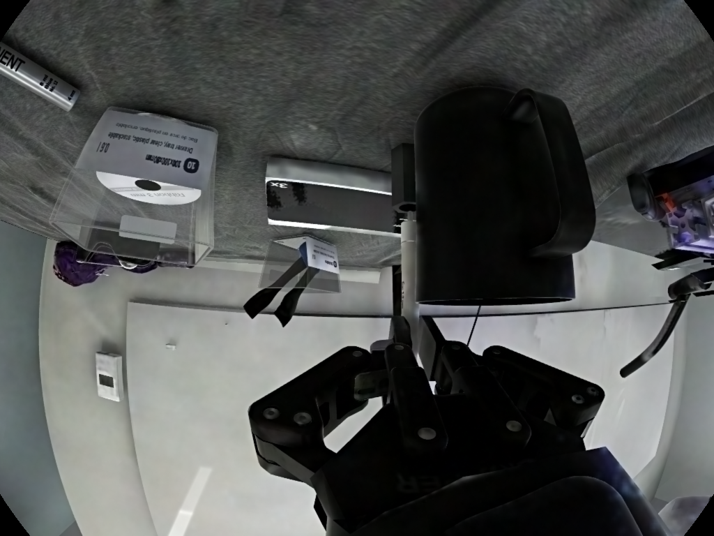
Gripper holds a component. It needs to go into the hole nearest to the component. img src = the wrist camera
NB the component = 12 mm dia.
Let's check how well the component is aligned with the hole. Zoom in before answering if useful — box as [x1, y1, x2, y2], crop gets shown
[370, 190, 470, 290]
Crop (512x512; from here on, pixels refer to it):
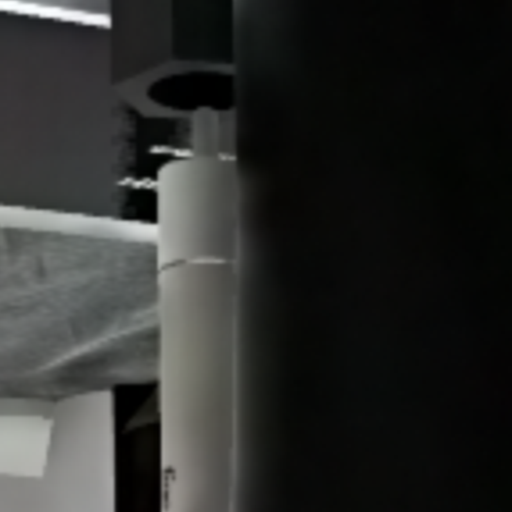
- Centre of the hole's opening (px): (203,92)
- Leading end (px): (204,107)
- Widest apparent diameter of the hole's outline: 113 px
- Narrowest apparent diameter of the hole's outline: 40 px
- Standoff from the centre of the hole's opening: 3.0 mm
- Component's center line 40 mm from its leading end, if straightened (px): (206,421)
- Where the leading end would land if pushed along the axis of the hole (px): (204,84)
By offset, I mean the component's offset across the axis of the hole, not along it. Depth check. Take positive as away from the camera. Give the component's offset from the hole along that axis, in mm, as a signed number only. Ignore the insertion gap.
-2.8
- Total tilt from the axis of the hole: 1 degree
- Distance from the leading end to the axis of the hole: 2.8 mm
